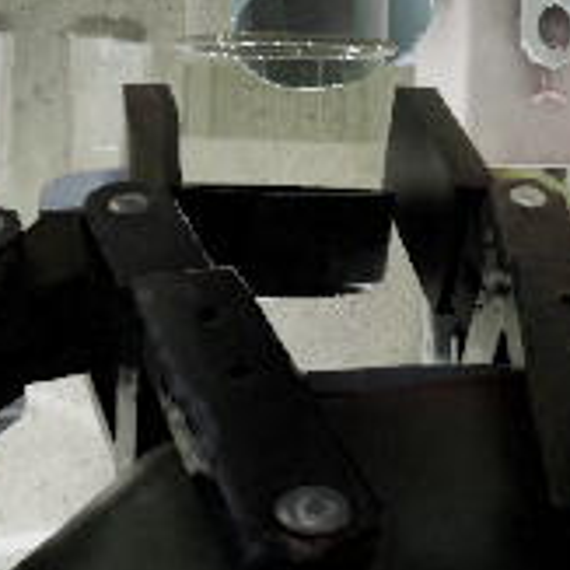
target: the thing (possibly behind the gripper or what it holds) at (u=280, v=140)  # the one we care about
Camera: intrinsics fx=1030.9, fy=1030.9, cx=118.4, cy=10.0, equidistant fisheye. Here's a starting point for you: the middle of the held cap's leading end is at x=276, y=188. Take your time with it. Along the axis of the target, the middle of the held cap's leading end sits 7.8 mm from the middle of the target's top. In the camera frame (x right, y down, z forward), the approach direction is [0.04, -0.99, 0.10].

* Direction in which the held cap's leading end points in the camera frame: [0.05, -0.99, 0.13]
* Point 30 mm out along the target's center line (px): x=271, y=317
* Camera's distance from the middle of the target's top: 17.4 cm
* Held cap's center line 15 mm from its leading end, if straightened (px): x=272, y=277
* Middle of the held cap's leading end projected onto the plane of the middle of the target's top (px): x=279, y=141

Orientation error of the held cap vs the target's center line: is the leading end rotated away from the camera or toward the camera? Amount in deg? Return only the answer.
Away, 2 deg

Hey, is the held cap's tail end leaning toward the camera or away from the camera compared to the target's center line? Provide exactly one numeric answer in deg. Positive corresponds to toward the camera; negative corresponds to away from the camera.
2
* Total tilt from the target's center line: 2 deg
